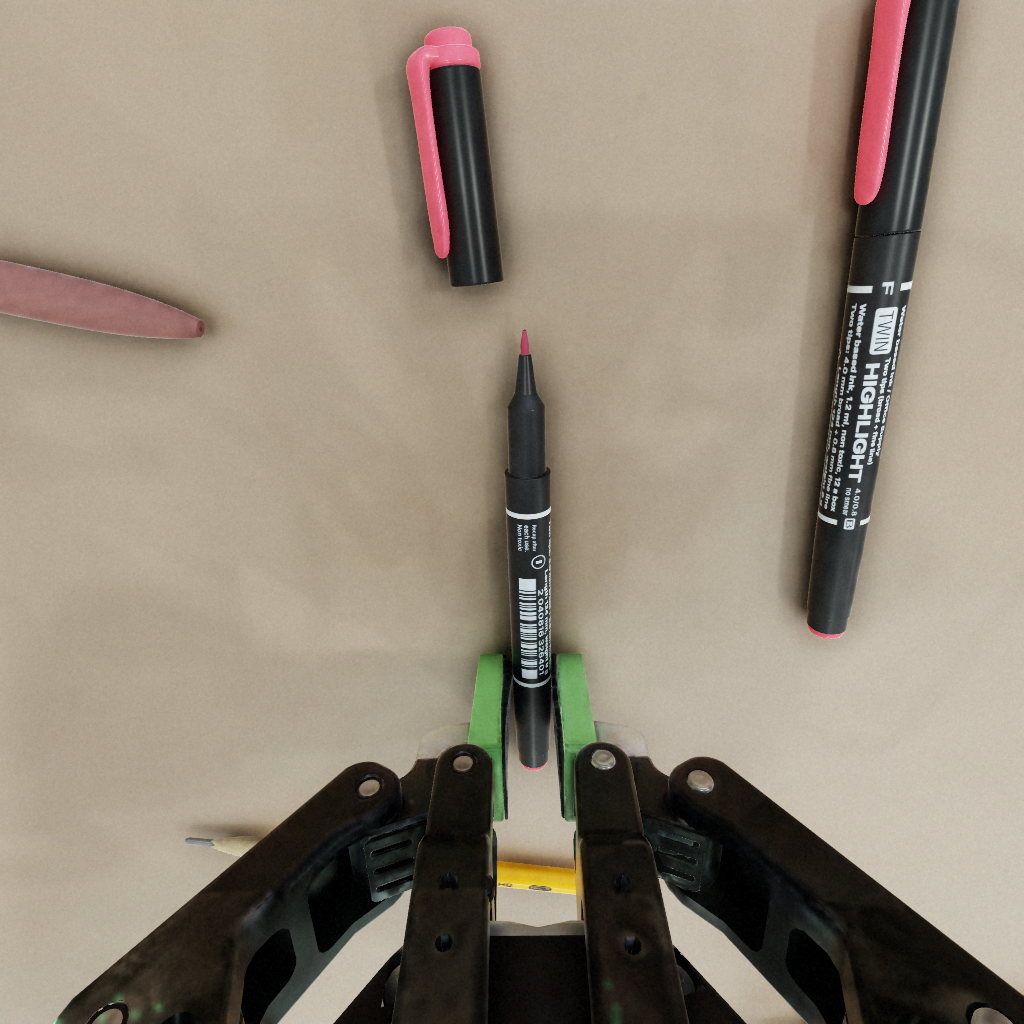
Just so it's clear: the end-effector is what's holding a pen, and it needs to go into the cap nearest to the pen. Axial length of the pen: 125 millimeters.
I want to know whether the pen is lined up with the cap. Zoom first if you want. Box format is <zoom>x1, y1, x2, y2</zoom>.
<zoom>400, 230, 630, 460</zoom>
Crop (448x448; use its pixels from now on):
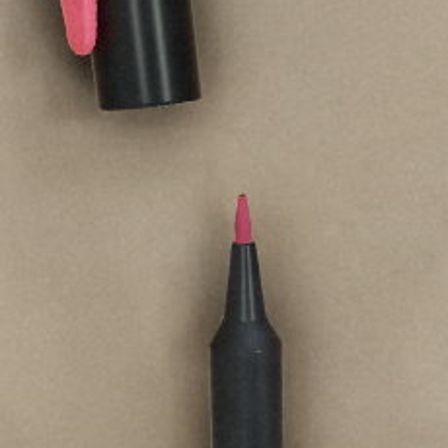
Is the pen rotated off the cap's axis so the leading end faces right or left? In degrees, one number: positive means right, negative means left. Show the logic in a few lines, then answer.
Leading end at (242, 193)
20 mm back along its center line: (246, 374)
If it were straight, that would be at (258, 373)
The difference has a component of 12.8 px left
At about 8.69 px/mm, that's 12.8 / 8.69 = 1.5 mm
Its tail end leans asin(1.5 / 20) = 4° that way, so its leading end points right
Answer: 4
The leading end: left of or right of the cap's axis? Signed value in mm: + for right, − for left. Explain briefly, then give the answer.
Leading end at (242, 193), cap at (150, 104)
Gap along the axis ≈ 9.9 mm
Pushed straight in, it lands at (233, 94)
Its miss has a component of 83.1 px right
Scale that way ≈ 9.7 px/mm
Offset = 83.1 / 9.7 = 8.6 mm
Answer: 8.6
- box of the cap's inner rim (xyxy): [108, 99, 192, 110]
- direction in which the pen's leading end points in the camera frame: [-0.03, -0.91, -0.42]
